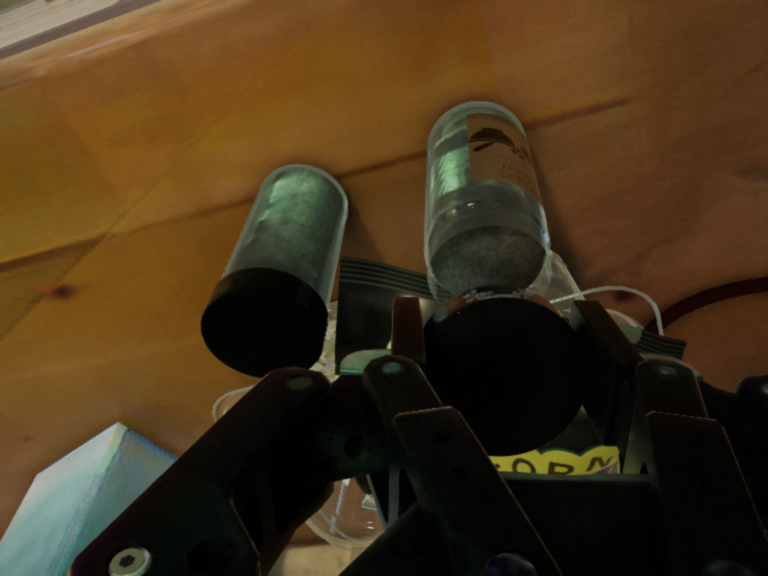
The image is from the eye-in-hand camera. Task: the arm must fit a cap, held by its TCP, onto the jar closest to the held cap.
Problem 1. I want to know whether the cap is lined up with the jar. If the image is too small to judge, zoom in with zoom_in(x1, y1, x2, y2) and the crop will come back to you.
zoom_in(340, 110, 700, 470)
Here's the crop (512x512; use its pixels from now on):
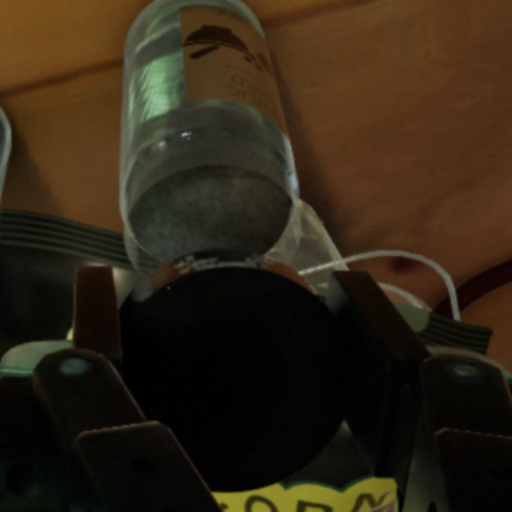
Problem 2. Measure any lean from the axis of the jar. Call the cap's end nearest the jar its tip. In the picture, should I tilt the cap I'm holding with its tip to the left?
No
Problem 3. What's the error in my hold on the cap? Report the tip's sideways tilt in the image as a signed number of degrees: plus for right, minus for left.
-5.0°
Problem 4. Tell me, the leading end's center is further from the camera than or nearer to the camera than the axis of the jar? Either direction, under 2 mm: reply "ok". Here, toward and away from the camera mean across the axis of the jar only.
ok
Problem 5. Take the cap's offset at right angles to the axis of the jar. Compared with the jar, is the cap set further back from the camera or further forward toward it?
Further back
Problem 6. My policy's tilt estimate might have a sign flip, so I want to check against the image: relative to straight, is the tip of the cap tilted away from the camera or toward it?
The tip is tilted away from the camera.
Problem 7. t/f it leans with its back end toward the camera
true
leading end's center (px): (220, 358)
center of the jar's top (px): (209, 214)
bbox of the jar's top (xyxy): [130, 147, 290, 273]
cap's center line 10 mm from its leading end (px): (227, 378)
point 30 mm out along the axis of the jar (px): (217, 303)
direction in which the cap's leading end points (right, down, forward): [0.05, -0.27, 0.96]
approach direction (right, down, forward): [0.07, -0.64, 0.76]
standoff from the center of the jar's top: 43.9 mm
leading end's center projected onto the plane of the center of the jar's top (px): (207, 219)
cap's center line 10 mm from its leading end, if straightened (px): (224, 397)
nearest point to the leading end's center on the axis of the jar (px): (222, 352)
